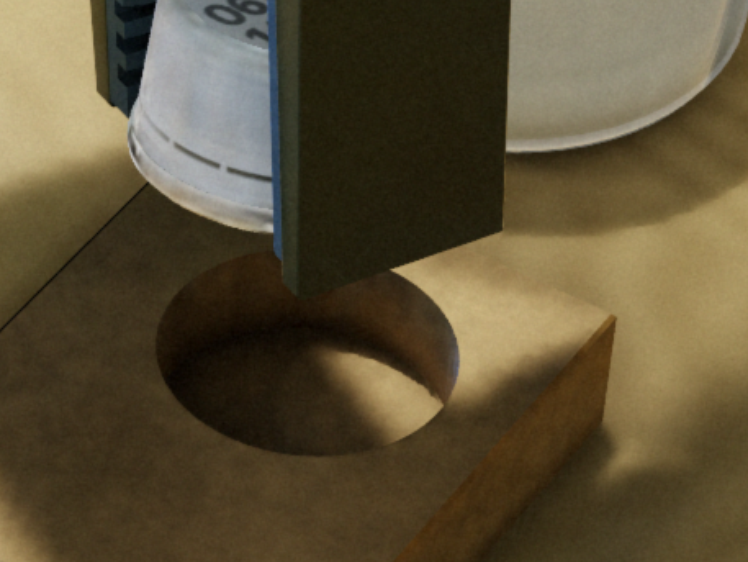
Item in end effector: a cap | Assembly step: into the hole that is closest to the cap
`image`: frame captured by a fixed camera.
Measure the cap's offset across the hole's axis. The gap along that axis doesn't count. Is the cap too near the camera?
Yes
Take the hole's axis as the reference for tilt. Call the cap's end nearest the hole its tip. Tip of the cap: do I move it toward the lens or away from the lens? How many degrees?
Away from the lens, 12°
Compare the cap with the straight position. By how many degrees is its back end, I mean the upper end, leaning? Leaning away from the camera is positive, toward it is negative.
+12°
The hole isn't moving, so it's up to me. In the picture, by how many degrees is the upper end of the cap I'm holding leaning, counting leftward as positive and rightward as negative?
-3°
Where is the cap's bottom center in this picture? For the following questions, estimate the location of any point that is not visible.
[278, 164]
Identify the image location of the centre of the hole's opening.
[307, 350]
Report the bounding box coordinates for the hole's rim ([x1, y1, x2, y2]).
[155, 249, 459, 456]
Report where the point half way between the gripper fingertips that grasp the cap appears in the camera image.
[295, 152]
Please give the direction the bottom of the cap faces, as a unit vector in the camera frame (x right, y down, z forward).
[-0.11, 0.86, 0.50]
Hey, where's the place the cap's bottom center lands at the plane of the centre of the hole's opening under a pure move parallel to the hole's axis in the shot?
[262, 370]
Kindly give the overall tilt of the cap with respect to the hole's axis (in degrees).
12°
